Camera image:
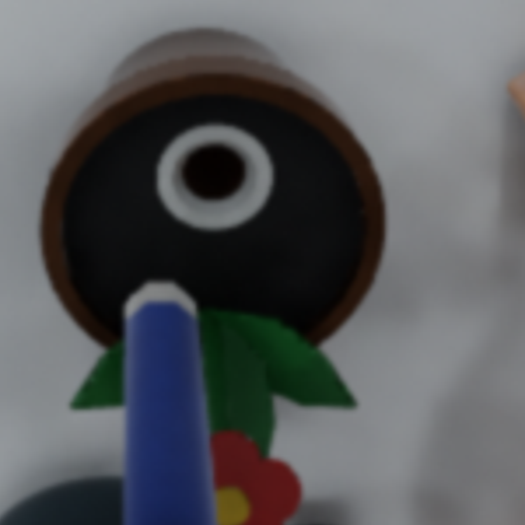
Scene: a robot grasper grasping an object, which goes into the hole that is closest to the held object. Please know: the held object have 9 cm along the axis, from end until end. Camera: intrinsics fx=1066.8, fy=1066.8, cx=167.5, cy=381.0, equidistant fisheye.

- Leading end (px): (159, 307)
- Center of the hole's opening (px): (214, 178)
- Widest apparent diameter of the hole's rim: 79 px
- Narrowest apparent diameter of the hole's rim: 71 px
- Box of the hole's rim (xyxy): [175, 142, 253, 213]
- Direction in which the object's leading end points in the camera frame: [-0.03, -0.57, 0.82]
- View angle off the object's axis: 31°
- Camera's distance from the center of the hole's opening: 20.4 cm
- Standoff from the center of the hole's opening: 53.9 mm
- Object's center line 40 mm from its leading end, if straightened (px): (163, 491)
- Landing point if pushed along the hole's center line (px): (157, 157)

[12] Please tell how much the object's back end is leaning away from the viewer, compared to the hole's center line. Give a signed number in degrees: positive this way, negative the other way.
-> -1

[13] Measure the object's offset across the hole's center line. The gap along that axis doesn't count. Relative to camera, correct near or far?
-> Far

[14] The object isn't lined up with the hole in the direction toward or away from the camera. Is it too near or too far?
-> Too near

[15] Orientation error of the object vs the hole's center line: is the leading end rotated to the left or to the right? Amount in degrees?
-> Left, 1°
